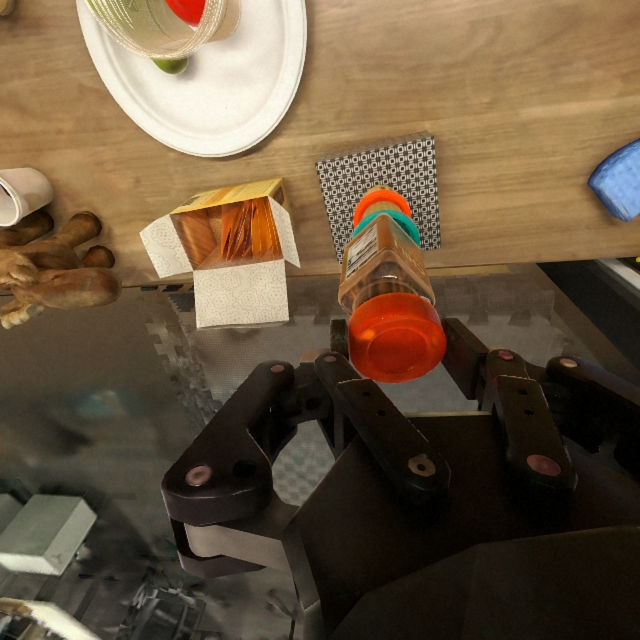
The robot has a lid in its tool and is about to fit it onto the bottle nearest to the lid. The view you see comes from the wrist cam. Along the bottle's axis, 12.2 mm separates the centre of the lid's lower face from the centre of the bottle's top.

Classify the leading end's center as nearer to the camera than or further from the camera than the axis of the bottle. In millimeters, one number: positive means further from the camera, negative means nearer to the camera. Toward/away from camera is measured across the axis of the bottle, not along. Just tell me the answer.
-5

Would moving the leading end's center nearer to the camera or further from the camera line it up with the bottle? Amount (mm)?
further, 5 mm

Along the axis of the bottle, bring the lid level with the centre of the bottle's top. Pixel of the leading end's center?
x=390, y=316

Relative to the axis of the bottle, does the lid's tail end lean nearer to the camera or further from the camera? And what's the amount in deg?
further, 7.2 degrees

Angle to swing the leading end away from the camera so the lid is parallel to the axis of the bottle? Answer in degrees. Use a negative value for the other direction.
7.2

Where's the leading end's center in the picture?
x=392, y=329

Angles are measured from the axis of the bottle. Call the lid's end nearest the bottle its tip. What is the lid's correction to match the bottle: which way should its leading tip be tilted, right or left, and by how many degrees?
Right, 4.9 degrees

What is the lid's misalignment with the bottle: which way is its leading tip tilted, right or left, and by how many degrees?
Left, 4.9 degrees

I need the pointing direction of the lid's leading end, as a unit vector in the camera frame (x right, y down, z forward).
[0.00, -0.64, 0.77]

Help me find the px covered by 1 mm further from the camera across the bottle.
1.6

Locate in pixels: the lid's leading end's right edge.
x=439, y=323

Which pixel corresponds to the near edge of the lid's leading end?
x=389, y=292

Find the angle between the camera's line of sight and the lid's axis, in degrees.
42.4 degrees

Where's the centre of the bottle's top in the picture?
x=387, y=324

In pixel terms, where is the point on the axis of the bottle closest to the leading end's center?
x=389, y=338
